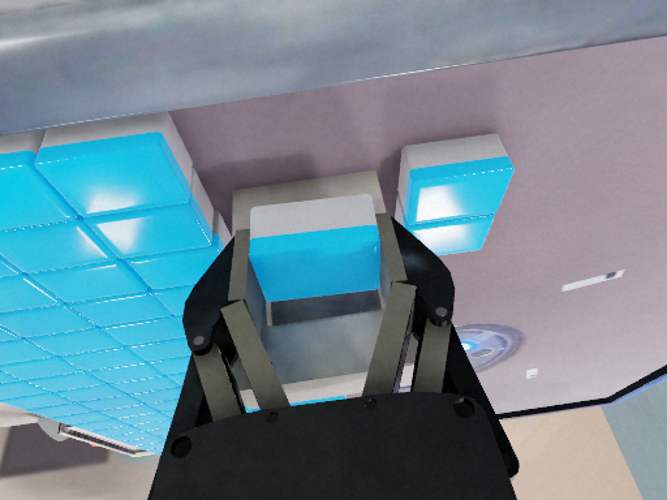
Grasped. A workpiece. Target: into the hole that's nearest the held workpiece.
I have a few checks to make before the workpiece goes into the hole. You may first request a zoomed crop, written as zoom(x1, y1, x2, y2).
zoom(190, 170, 440, 420)
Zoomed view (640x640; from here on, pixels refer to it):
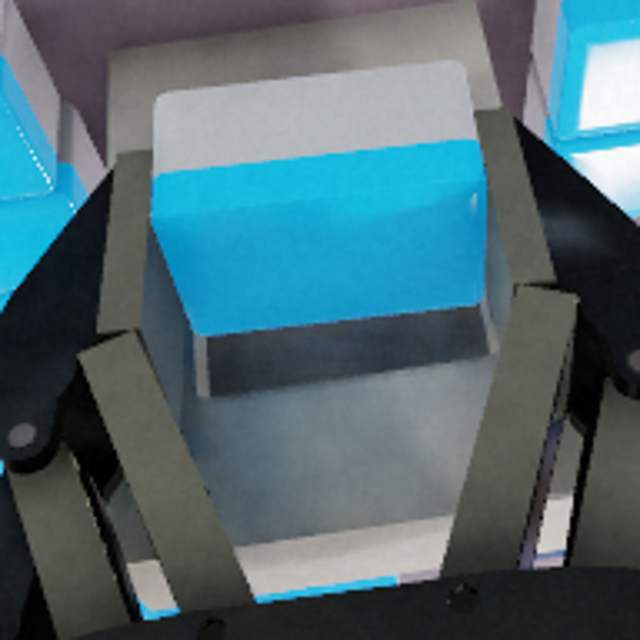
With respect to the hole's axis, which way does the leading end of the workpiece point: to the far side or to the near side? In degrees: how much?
Near side, 3°
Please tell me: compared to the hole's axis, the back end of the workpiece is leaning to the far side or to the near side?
Far side
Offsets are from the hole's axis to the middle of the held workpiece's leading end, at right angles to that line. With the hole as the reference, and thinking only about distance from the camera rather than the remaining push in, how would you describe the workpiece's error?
Further from the camera than the target
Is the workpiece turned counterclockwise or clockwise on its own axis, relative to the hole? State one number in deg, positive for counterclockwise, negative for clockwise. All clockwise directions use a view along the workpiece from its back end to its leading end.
-2
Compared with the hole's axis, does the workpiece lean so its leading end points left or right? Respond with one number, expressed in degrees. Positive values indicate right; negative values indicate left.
-1
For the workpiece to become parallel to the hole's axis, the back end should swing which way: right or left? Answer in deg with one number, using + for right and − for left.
-1
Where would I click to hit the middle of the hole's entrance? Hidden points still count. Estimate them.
(338, 305)
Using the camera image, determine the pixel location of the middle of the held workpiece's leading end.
(334, 261)
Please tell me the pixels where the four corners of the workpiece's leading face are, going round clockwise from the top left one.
(196, 218), (461, 188), (483, 307), (196, 340)
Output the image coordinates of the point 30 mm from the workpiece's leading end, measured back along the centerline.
(317, 158)
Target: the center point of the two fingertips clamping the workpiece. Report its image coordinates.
(321, 176)
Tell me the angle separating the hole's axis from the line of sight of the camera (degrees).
28°
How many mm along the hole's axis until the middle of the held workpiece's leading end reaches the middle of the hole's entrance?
2.3 mm
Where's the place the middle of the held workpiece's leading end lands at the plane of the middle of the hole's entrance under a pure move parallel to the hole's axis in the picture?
(335, 267)
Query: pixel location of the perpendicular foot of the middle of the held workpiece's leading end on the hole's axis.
(337, 299)
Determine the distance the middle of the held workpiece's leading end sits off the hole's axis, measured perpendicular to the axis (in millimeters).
8.0 mm
